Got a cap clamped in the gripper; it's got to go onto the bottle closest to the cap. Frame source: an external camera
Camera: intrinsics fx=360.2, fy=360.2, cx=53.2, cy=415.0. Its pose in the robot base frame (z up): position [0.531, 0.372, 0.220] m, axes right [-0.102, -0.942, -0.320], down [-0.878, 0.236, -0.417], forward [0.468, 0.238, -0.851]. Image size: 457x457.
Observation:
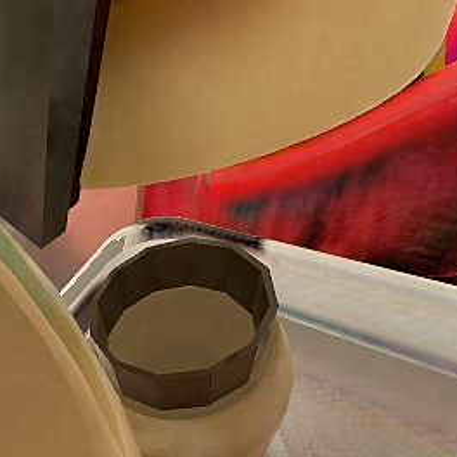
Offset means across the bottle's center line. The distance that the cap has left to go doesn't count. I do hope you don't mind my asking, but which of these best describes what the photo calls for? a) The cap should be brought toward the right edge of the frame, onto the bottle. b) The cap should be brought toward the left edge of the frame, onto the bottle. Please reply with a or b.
b

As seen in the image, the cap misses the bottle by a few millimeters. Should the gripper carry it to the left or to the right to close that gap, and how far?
To the left, 3 mm
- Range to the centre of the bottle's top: 8.1 cm

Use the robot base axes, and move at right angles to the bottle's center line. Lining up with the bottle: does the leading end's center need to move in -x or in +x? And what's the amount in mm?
+x, 2 mm
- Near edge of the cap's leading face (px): (197, 181)
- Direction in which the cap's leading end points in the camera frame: [0.29, 0.61, 0.74]

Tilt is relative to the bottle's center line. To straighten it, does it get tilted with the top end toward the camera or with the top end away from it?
Top toward

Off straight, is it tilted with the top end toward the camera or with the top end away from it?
Top away

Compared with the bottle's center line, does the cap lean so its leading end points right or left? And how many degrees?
Right, 0.3°

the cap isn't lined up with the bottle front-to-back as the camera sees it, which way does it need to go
back, away from the camera

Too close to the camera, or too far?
Too close.
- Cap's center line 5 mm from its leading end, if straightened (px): (191, 53)
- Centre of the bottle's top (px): (175, 303)

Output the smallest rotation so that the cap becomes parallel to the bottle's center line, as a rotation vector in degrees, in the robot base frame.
[-3, -13, 0]
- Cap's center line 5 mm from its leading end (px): (190, 49)
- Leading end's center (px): (190, 107)
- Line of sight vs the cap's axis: 76.3°
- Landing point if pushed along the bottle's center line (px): (190, 306)

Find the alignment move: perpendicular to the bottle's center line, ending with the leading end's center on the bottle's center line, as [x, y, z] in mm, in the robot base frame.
[2.0, 2.4, 0.0]
